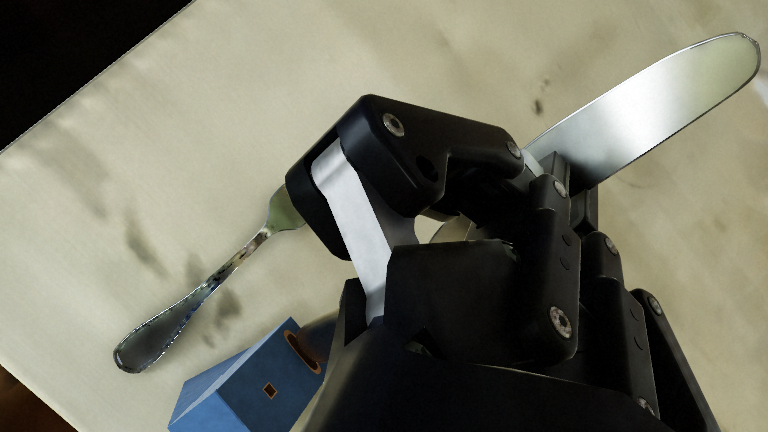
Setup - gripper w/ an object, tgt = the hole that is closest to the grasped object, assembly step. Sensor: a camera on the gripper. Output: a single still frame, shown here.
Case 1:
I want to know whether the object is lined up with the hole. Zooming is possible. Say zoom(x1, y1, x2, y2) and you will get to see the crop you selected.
zoom(260, 300, 360, 400)
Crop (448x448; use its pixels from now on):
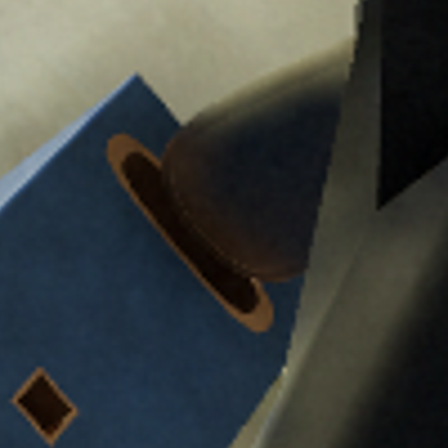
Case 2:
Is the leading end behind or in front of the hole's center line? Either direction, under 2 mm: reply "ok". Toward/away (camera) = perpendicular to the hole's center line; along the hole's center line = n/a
ok
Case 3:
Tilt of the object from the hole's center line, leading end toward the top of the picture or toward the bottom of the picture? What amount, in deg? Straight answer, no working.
1° up
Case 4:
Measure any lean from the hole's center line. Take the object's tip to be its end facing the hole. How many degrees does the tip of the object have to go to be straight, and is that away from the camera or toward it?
22°, toward the camera
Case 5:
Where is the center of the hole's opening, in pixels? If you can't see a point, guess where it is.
(190, 232)
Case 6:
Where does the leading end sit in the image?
(203, 228)
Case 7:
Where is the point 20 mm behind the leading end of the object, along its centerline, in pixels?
(277, 177)
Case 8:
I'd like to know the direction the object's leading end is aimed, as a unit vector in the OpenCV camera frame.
[-0.54, 0.48, 0.69]
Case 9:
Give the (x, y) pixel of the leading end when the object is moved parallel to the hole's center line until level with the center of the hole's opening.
(191, 237)
